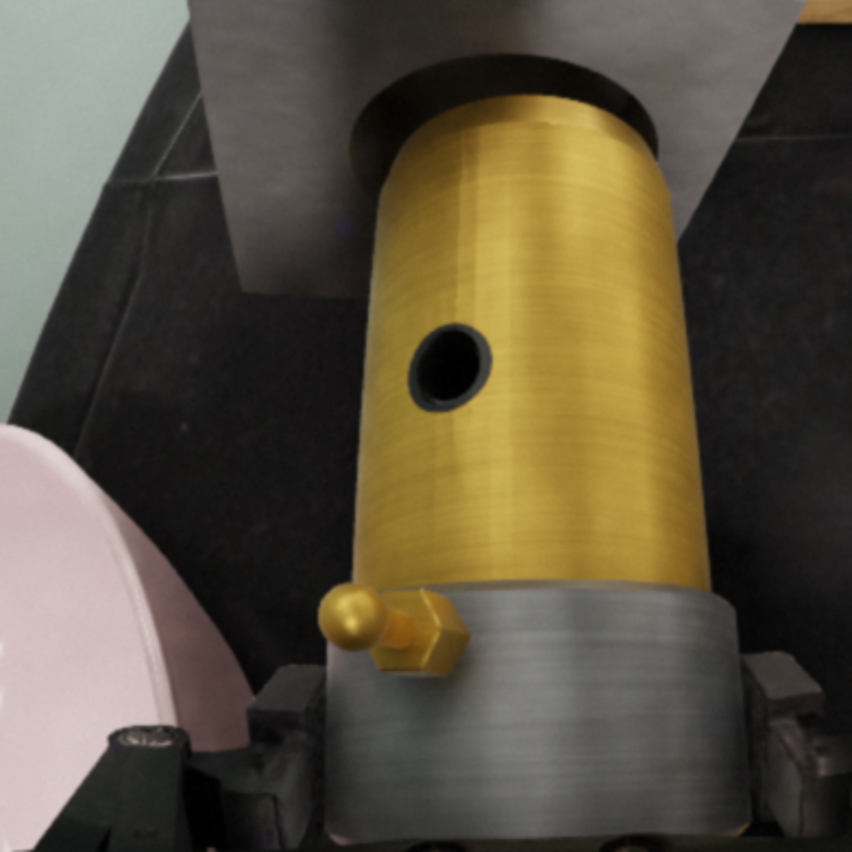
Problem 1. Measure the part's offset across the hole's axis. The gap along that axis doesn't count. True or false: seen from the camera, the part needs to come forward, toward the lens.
True
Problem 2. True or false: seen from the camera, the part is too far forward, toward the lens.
False
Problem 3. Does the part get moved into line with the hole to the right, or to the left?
left
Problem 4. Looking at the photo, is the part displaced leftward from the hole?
No
